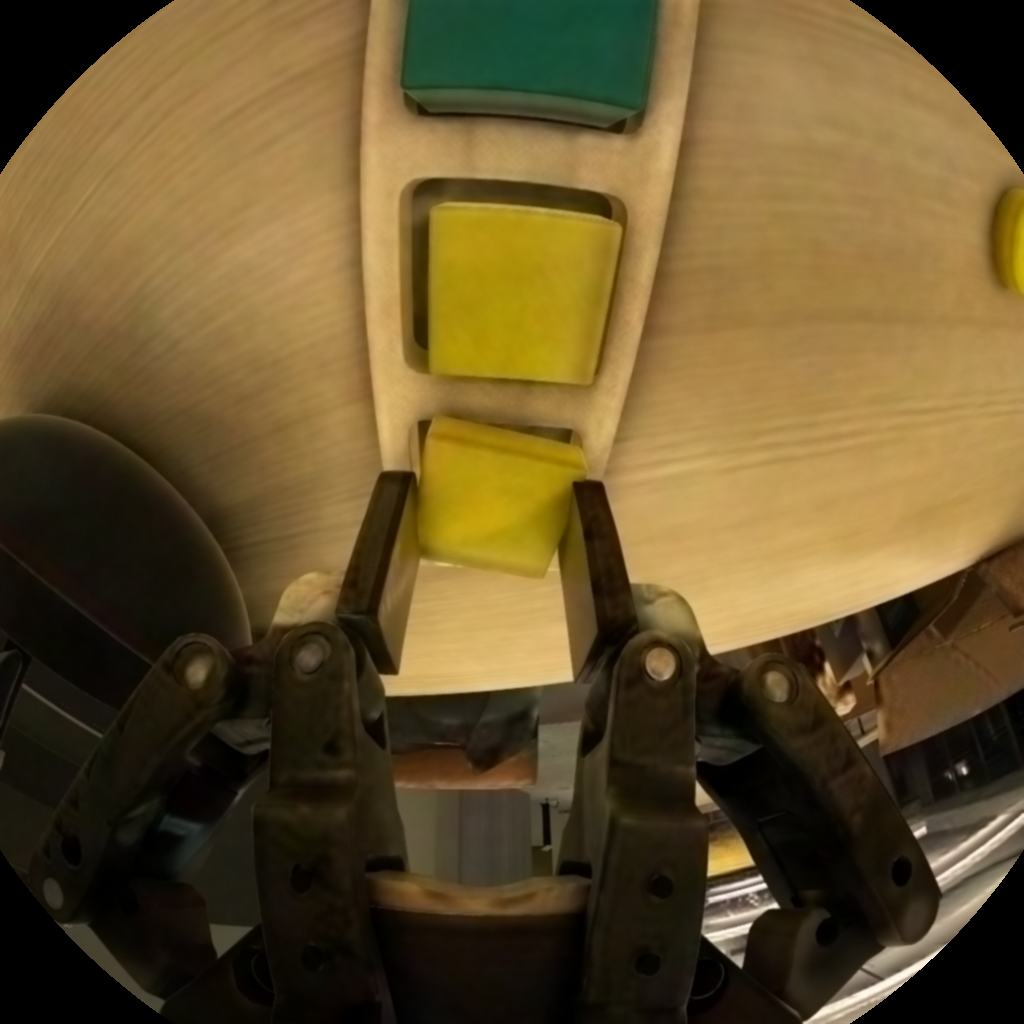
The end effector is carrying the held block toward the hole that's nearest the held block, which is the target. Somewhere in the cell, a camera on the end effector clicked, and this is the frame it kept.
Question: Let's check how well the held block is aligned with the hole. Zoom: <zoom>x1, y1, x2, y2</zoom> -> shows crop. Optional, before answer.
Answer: <zoom>320, 250, 670, 600</zoom>
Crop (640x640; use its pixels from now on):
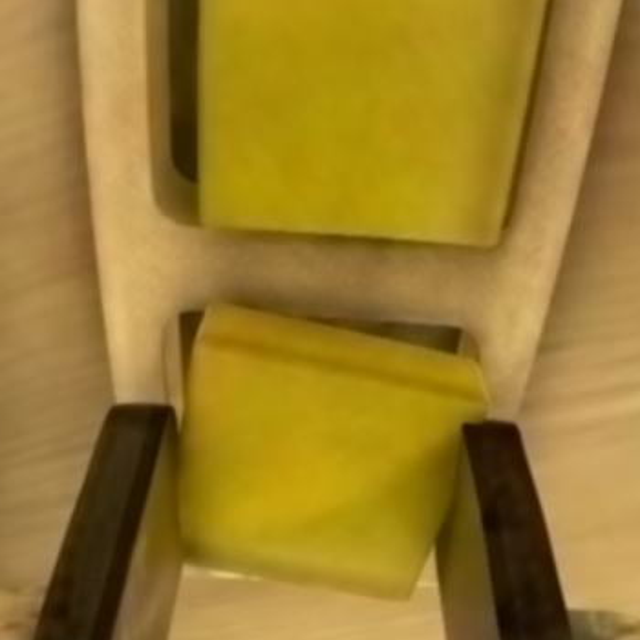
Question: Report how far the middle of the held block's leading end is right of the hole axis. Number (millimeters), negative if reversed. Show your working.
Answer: Leading end at (316, 438), hole at (314, 440)
Gap along the axis ≈ 5.0 mm
Pushed straight in, it lands at (317, 413)
Its miss has a component of 2.3 px right
Scale that way ≈ 7.51 px/mm
Offset = 2.3 / 7.51 = 0.3 mm
Final answer: 0.3
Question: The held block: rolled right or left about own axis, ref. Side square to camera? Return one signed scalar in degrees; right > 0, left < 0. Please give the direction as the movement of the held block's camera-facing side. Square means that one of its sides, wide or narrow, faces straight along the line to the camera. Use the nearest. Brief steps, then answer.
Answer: Across its leading end, its midline runs from (189, 412) to (439, 463)
Square to the camera, that would run from (189, 432) to (444, 444)
So it's rolled about 10° right
Final answer: 10
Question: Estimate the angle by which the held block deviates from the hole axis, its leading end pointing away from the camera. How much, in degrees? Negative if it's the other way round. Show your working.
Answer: Leading end at (316, 438)
10 mm back along its center line: (314, 486)
If it were straight, that would be at (314, 494)
The difference has a component of 7.8 px toward the camera
At about 6.06 px/mm, that's 7.8 / 6.06 = 1.3 mm
Its tail end leans asin(1.3 / 10) = 7° that way, so its leading end points away from the camera
Final answer: 7
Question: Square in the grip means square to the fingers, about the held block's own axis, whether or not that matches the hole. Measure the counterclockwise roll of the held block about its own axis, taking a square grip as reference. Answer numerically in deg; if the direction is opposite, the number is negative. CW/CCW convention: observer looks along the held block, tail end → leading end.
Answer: -11
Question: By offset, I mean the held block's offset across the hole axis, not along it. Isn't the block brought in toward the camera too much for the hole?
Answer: Yes
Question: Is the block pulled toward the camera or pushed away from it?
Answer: pulled
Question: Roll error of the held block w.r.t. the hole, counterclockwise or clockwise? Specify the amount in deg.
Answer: 9° clockwise
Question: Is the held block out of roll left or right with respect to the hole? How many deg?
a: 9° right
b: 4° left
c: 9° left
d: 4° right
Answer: a
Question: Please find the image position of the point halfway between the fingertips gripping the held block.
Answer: (313, 464)
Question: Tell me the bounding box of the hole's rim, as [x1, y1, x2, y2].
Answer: [158, 310, 485, 542]
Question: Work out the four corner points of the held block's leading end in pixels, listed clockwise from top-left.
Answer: (209, 297), (479, 357), (403, 552), (175, 509)
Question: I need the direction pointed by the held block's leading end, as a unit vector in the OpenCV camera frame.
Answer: [-0.01, -0.60, 0.80]
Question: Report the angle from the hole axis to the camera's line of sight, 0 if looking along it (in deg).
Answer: 41
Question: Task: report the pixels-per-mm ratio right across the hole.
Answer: 7.4
